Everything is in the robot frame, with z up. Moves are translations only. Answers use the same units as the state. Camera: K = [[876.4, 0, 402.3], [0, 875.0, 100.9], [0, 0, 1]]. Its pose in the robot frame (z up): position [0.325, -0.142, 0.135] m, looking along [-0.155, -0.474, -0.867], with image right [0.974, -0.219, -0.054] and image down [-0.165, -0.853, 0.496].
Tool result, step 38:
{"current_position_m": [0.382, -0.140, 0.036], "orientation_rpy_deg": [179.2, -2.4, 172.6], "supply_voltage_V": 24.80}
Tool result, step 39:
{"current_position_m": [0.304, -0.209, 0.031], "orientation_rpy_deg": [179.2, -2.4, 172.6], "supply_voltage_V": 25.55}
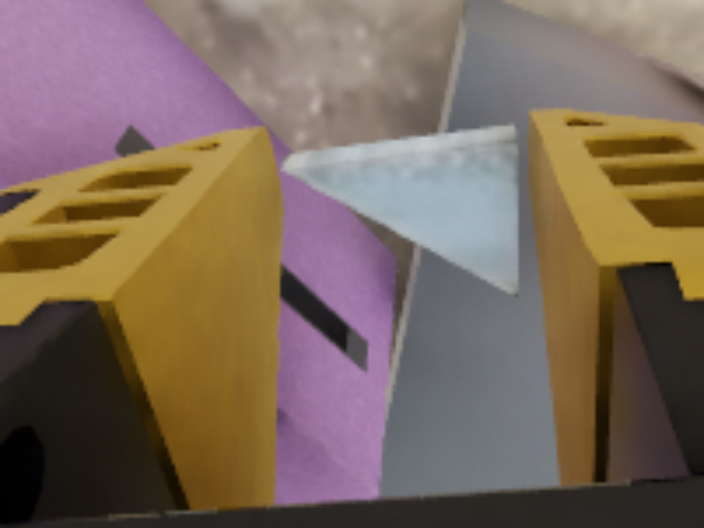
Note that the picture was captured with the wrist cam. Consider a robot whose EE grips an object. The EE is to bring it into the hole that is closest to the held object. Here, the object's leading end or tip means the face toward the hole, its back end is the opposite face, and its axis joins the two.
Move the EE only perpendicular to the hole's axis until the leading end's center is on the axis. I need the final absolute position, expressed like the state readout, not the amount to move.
[0.300, -0.202, 0.027]
